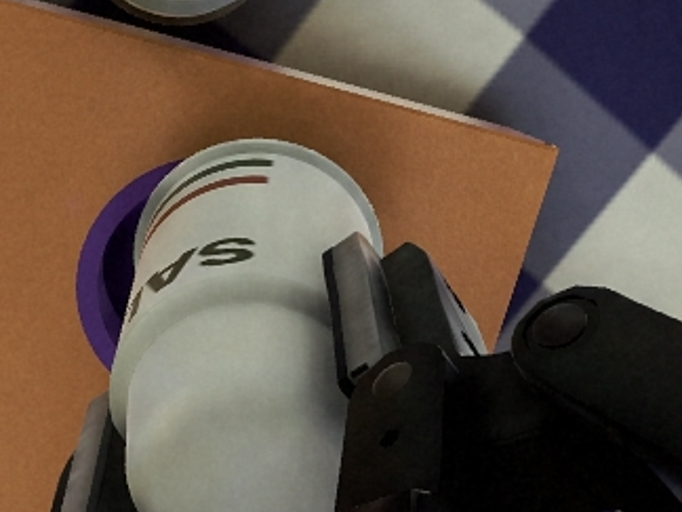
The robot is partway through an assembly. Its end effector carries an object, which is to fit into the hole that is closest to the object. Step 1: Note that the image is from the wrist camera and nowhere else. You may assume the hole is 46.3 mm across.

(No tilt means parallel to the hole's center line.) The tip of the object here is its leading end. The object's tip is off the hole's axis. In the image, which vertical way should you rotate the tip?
Down
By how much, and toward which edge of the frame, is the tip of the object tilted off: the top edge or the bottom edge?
9° toward the top edge
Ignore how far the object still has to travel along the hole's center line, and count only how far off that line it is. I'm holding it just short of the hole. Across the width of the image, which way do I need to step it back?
To the left.
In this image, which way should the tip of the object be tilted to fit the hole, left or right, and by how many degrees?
Left, 7 degrees
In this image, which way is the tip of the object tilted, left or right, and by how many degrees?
Right, 7 degrees
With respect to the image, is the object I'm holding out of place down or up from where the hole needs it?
up
